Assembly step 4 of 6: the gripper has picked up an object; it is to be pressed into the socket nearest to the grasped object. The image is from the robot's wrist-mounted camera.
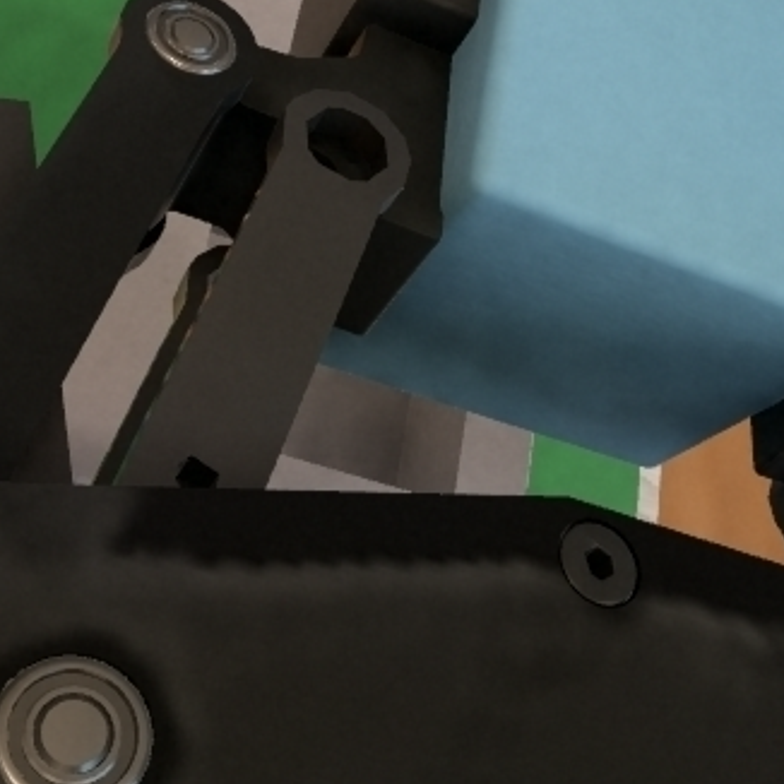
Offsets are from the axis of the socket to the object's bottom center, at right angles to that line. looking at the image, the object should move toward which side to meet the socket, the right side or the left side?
the right side
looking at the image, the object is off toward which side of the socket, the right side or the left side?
the left side
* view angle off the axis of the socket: 31°
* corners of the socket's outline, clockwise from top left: [229, 151], [490, 244], [453, 504], [162, 419]
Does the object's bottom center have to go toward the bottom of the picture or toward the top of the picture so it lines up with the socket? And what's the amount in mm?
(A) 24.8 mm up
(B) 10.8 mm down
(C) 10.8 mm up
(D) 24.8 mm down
C
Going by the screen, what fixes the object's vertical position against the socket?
Bring it higher
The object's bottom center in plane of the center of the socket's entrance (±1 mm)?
no
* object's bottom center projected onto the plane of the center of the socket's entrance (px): [311, 420]
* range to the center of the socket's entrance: 16.5 cm
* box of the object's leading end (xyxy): [290, 23, 680, 475]
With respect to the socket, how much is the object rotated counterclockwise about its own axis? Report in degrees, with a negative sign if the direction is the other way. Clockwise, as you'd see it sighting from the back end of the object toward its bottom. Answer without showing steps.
0
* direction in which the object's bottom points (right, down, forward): [-0.46, 0.40, 0.79]
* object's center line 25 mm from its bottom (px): [675, 97]
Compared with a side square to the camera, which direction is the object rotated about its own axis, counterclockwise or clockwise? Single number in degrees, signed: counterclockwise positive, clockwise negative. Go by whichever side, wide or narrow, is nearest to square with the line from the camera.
35
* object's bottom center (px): [505, 245]
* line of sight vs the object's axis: 36°
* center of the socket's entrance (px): [339, 325]
